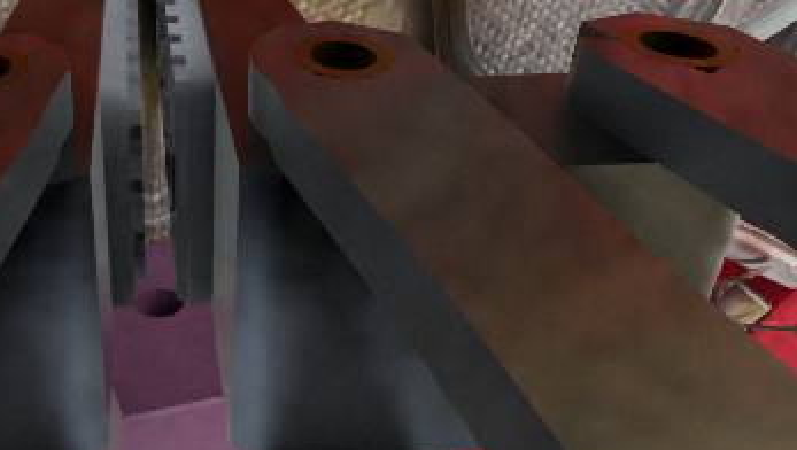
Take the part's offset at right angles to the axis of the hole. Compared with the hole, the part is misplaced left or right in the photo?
Left
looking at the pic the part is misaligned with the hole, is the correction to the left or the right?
to the right
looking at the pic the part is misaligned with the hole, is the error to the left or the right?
to the left
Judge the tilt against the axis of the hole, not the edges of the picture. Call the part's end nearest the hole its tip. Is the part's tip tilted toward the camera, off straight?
No.
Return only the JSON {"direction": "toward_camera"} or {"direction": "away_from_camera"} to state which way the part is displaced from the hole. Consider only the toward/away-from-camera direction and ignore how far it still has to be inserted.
{"direction": "toward_camera"}
